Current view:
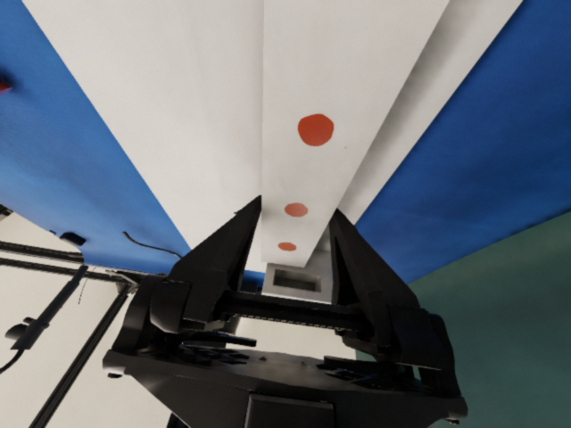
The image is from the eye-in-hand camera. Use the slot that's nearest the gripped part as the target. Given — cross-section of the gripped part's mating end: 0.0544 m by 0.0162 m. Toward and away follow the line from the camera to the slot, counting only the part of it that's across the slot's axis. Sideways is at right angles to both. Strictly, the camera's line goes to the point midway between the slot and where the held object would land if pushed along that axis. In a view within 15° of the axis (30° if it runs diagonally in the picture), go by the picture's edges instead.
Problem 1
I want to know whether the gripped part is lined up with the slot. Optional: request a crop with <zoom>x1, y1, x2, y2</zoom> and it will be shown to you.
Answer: <zoom>140, 90, 390, 340</zoom>
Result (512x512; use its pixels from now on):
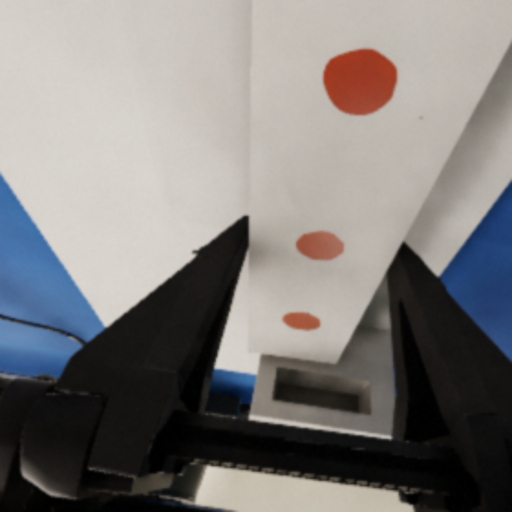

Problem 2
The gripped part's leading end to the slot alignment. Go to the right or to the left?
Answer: right

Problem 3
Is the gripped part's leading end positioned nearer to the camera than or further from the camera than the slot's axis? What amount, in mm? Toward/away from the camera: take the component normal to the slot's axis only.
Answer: further, 16.7 mm

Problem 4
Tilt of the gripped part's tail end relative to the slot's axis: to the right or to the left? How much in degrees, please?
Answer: left, 1°

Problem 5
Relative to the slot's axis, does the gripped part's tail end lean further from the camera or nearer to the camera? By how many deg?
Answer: nearer, 1°

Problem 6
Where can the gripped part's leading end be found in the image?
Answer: [293, 345]

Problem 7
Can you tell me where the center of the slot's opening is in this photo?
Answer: [322, 390]

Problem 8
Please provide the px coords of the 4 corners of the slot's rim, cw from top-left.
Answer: [277, 366], [370, 381], [371, 415], [272, 399]

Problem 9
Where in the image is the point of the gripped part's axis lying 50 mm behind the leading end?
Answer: [303, 306]

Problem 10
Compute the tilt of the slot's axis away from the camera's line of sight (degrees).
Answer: 20°

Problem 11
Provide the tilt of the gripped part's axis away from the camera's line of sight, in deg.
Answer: 24°

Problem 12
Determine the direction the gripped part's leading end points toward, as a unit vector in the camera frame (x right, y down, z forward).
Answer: [-0.12, 0.61, 0.79]

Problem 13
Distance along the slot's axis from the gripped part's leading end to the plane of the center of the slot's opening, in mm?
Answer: Can't tell exactly from this far: roughly 0 to 13 mm. A closer look would help.

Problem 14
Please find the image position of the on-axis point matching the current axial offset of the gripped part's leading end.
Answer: [323, 388]

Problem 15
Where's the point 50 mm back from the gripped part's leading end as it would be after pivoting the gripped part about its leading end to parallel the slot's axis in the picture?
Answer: [304, 305]

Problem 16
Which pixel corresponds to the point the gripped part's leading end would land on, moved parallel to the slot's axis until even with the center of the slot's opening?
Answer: [292, 347]
